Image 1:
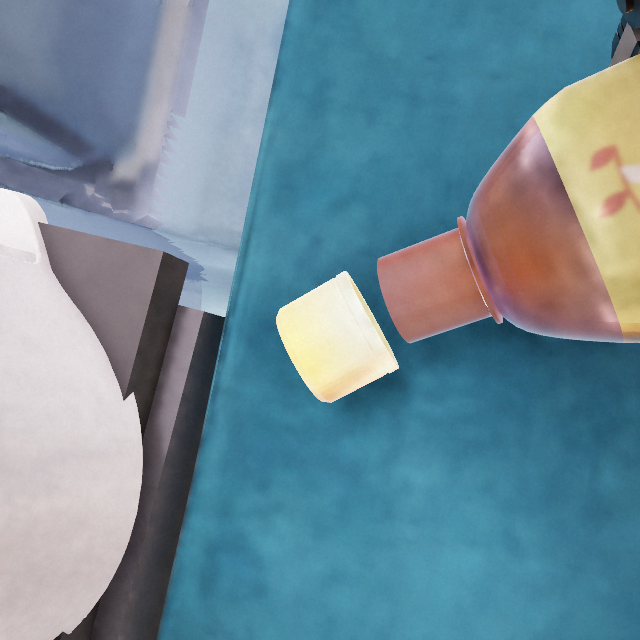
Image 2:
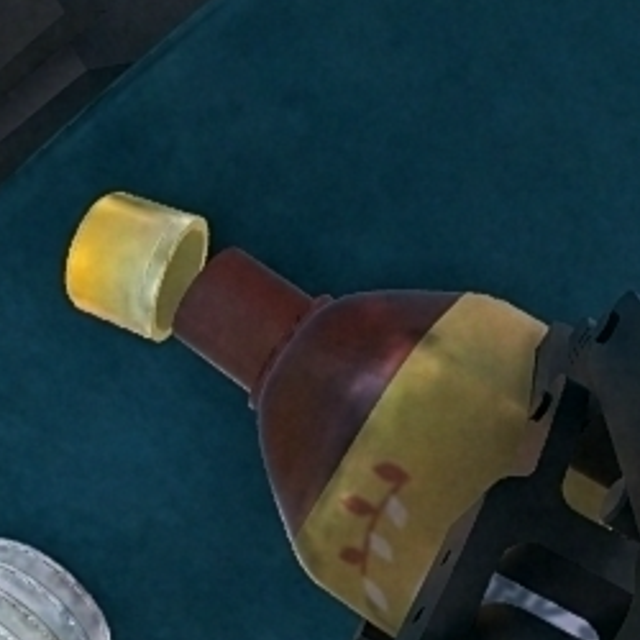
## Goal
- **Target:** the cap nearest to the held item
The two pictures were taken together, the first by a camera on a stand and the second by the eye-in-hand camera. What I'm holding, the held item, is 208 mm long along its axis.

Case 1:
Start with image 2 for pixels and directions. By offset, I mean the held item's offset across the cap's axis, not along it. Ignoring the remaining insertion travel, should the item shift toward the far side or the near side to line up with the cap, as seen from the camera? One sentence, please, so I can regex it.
It should shift toward the far side.

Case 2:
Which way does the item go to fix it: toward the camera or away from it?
Away from the camera, 4 mm.

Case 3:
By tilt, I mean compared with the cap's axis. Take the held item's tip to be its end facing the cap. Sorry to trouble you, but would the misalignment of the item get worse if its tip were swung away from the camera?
Yes

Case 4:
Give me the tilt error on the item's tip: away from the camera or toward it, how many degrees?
Away from the camera, 5.8°

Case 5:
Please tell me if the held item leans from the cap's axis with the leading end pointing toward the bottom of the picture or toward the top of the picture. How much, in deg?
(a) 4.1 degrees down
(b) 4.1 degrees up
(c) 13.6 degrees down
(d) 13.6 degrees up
d

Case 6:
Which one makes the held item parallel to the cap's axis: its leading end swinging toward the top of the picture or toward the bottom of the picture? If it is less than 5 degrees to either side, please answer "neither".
down

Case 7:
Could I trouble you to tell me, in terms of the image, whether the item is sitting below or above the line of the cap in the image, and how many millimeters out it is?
Below, 1 mm

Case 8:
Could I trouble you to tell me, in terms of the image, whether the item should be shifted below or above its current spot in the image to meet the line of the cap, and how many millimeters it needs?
Above, 1 mm
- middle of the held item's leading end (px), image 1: (395, 300)
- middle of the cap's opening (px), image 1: (372, 319)
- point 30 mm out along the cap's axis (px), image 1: (467, 266)
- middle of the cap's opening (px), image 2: (180, 280)
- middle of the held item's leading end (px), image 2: (207, 292)
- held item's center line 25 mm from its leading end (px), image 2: (296, 353)
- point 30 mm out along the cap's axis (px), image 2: (300, 323)
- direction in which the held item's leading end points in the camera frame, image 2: [-0.78, -0.51, 0.36]
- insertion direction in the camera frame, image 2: [-0.92, -0.31, 0.25]
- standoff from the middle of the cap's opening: 8 mm
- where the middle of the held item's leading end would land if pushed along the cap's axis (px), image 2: (175, 281)
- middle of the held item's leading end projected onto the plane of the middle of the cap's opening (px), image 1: (369, 314)

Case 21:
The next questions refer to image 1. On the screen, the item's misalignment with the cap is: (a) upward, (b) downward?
(a) upward
